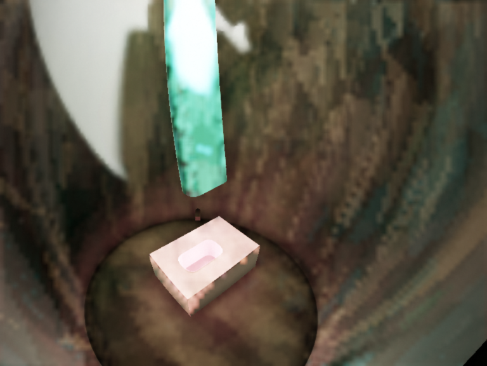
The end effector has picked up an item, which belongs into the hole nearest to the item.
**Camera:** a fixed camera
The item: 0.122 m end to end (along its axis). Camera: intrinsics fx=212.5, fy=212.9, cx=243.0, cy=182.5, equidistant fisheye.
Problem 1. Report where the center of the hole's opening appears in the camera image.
(200, 254)

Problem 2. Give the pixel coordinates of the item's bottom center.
(205, 185)

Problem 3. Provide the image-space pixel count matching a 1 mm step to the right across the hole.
2.5

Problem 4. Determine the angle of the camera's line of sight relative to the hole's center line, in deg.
39°

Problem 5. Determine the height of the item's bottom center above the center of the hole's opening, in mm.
29 mm

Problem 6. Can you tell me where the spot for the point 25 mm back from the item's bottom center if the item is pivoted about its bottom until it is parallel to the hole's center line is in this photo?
(208, 108)

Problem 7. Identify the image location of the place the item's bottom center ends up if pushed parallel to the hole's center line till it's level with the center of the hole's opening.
(205, 244)

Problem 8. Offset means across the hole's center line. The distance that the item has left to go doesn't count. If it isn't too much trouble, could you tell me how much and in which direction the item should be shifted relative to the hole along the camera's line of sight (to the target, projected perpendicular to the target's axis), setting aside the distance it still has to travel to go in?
5 mm toward the camera

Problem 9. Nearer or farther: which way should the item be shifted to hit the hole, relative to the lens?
Nearer

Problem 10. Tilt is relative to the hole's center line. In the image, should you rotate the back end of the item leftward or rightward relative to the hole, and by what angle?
Rightward, 7°

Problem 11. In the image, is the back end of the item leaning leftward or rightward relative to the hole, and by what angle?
Leftward, 7°

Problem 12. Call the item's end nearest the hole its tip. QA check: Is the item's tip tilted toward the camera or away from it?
The tip is tilted 4° toward the camera.

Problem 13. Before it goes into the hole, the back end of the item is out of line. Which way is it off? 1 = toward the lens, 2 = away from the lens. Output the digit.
2

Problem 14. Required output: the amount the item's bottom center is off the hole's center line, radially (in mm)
6 mm
